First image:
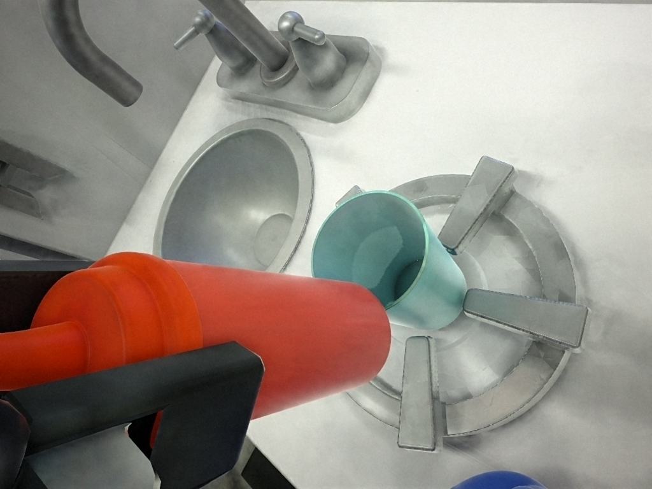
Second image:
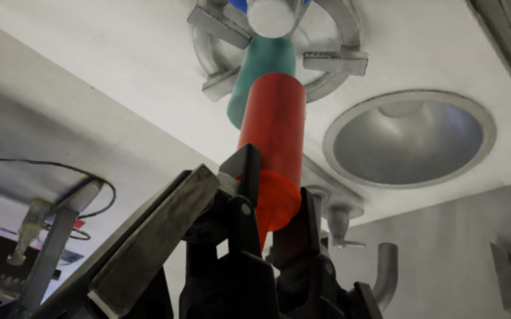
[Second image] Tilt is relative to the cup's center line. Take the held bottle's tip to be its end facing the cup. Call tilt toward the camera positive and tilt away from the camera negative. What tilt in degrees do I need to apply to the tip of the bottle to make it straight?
+12°

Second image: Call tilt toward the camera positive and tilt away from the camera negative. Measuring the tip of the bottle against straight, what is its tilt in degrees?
-12°

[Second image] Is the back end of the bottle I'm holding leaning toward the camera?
Yes.

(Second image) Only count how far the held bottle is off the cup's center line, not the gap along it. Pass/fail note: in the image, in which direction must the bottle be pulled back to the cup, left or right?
Left

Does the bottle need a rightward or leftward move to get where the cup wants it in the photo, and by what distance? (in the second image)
Leftward, 8.5 mm

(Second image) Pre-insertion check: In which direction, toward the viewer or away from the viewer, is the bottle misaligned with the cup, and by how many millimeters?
Toward the viewer, 31.3 mm

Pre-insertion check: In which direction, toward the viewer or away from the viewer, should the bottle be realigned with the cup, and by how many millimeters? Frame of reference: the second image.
Away from the viewer, 31.3 mm

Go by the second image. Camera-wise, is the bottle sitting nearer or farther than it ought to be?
nearer
